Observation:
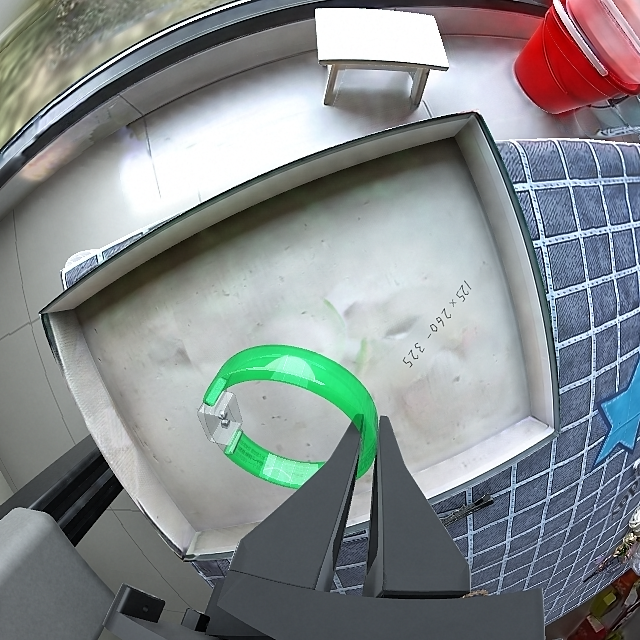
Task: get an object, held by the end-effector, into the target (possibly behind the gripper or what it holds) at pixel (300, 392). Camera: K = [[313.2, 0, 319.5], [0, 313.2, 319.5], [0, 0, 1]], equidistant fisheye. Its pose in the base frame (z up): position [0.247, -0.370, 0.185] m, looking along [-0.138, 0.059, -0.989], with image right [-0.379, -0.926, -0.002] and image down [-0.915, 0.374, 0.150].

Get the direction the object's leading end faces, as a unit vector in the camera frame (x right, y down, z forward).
[0.18, -0.52, 0.83]

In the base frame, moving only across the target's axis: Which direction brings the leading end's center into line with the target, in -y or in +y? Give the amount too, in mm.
-y, 2.1 mm

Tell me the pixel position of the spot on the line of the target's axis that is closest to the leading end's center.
(296, 413)

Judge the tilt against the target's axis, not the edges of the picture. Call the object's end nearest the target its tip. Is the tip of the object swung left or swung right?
It's swung right.

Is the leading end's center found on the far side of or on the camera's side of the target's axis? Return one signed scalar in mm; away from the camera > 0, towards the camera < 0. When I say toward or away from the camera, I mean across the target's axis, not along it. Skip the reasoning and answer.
+2.2

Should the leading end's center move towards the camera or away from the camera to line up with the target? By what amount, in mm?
towards, 2.2 mm

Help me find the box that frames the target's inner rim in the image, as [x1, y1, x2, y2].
[39, 112, 561, 560]

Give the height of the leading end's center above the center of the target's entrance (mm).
24.2 mm

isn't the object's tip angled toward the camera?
yes

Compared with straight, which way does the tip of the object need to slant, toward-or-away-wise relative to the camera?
Away from the camera

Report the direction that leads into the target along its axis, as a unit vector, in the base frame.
[0.00, 0.00, -1.00]

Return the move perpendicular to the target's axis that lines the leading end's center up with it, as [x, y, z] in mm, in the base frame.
[1.2, -2.1, 0.0]

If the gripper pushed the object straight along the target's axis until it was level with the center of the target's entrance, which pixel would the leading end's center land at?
(297, 395)

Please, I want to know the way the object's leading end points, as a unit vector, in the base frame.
[0.29, -0.31, -0.90]

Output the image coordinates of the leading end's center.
(293, 417)

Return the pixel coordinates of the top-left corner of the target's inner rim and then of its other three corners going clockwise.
(39, 313), (476, 112), (561, 432), (183, 560)
